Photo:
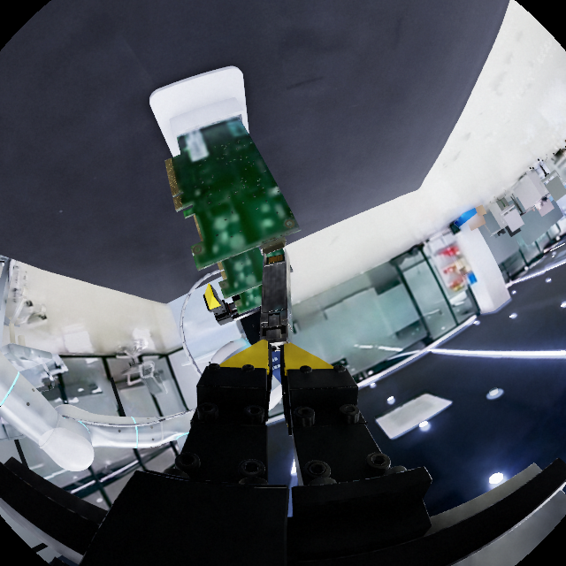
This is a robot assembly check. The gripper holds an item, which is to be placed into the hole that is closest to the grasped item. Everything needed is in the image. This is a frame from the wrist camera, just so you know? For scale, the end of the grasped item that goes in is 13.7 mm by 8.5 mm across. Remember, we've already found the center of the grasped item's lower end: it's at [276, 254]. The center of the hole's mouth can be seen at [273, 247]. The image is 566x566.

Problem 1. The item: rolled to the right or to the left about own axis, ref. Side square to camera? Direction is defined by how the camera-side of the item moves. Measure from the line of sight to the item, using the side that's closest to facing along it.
left
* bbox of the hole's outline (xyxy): [262, 240, 285, 255]
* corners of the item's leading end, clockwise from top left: [263, 252], [286, 247], [289, 256], [267, 261]
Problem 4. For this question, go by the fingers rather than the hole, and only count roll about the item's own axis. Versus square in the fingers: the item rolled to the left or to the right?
left
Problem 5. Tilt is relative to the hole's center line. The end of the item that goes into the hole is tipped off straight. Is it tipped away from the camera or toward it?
away
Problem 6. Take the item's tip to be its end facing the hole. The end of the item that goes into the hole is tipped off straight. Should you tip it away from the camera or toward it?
toward
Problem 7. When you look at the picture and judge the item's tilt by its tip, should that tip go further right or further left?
The tip should go further left.
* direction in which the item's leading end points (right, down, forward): [-0.01, -0.81, 0.58]
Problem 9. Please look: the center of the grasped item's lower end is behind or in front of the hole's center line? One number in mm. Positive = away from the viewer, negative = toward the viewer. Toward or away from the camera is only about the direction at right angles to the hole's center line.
0.5
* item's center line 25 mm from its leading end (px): [276, 290]
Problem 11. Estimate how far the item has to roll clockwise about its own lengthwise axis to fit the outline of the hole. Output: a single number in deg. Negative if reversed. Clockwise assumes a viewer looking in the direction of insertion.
12
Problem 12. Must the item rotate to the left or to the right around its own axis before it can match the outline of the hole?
right
